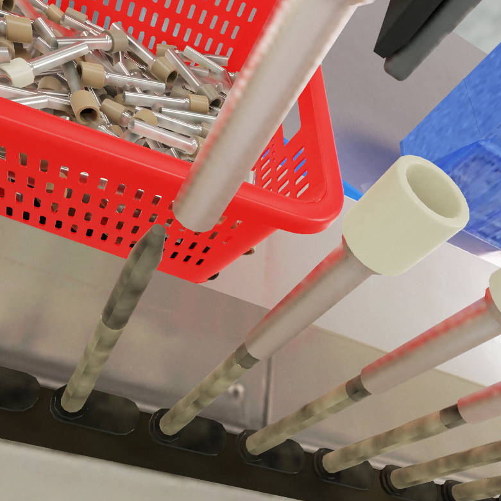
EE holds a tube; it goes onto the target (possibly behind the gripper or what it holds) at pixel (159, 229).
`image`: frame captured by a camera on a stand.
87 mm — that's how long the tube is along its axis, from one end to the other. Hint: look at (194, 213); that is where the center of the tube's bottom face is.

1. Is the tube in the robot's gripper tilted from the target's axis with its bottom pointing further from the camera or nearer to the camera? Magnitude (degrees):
Nearer, 1°
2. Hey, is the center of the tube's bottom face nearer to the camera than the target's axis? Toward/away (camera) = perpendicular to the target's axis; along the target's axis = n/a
No
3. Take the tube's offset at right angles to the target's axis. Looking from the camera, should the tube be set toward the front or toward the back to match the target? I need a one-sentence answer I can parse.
It should be set toward the front.
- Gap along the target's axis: 9.9 mm
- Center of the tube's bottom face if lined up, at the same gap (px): (170, 206)
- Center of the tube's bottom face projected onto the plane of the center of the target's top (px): (181, 235)
